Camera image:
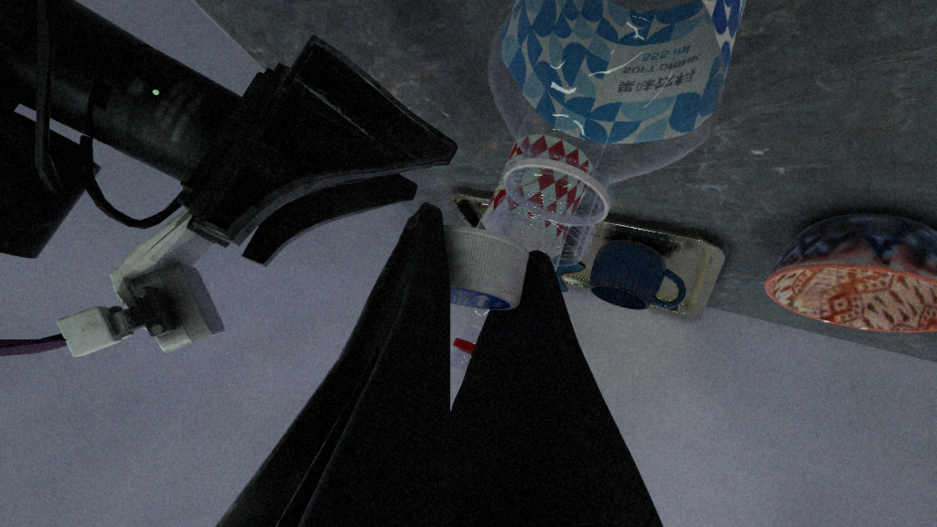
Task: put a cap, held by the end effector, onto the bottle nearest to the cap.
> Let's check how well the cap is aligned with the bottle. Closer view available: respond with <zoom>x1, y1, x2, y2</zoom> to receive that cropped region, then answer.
<zoom>290, 60, 640, 410</zoom>
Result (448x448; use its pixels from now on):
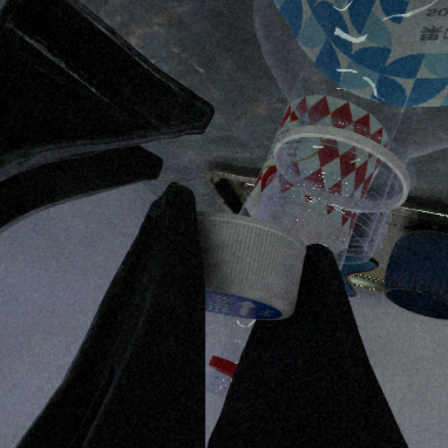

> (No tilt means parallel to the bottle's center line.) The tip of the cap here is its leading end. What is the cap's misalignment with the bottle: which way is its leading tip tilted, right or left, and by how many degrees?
Left, 13 degrees

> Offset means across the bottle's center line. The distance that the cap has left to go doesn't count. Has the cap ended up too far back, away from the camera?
Yes
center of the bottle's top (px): (311, 237)
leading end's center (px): (236, 238)
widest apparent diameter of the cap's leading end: 141 px
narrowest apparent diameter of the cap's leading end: 43 px
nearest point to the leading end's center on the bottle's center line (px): (302, 259)
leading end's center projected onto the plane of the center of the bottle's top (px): (245, 217)
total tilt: 13 degrees
